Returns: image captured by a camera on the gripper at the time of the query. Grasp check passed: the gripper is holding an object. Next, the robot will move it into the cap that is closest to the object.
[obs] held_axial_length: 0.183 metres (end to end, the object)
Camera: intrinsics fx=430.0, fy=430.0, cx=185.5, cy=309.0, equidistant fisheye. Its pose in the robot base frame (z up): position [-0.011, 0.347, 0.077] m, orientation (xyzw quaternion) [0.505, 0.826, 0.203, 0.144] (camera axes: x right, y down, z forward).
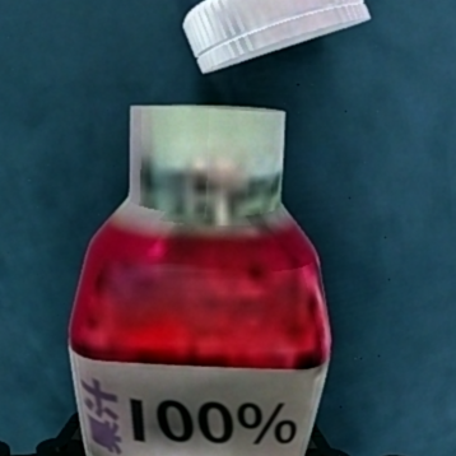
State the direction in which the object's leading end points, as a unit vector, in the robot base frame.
[-0.90, -0.43, 0.01]
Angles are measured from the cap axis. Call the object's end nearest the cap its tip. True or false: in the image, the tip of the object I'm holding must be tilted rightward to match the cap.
False
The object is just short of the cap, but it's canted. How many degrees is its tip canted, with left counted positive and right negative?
-24°
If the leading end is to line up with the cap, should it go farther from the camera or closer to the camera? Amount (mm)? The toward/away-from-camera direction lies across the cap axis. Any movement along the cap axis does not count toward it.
Can't tell exactly from this view: probably between 4.0 mm closer and 7.0 mm farther. I'd look again from closer, or from another side.
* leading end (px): (207, 105)
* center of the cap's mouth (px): (285, 42)
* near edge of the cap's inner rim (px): (293, 35)
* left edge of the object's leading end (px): (133, 104)
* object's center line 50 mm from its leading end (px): (200, 307)
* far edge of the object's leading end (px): (213, 103)
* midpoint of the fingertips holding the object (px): (193, 431)
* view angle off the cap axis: 87 degrees
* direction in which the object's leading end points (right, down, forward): [0.02, -0.87, -0.49]
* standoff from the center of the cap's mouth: 7.6 mm
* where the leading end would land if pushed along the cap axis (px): (194, 73)
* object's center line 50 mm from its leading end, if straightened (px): (280, 296)
